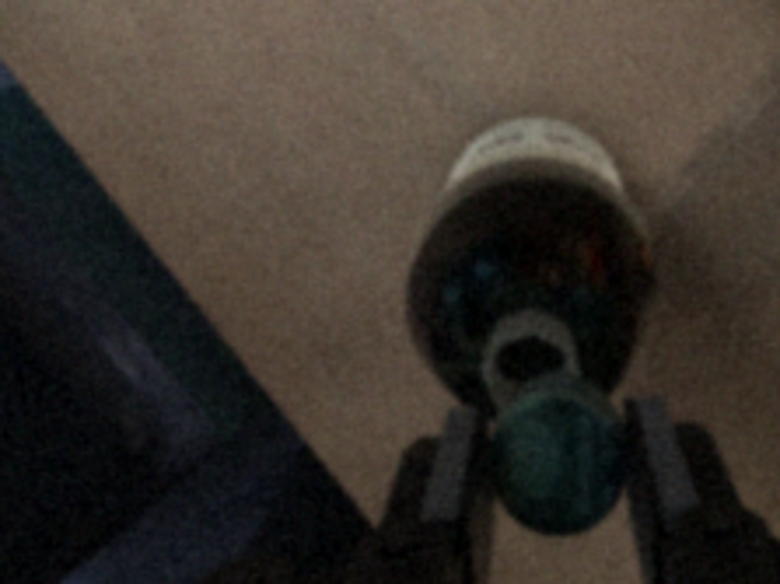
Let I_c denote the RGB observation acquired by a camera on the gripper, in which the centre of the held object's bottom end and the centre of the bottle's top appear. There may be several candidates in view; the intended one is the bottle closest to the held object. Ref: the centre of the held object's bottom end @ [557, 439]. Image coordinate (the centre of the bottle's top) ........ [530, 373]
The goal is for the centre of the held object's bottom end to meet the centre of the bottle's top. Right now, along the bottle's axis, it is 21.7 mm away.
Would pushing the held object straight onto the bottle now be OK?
Not yet. Tilt the held object's rear end 12 deg away from the camera, pivoting on its leading end. Move the held object 5.2 mm left and 3.2 mm towards the camera. Then guide it straight on.
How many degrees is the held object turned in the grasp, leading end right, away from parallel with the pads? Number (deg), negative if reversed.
1
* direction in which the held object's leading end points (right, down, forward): [0.01, -0.10, 0.99]
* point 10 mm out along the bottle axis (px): [529, 395]
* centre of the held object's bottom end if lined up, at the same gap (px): [528, 423]
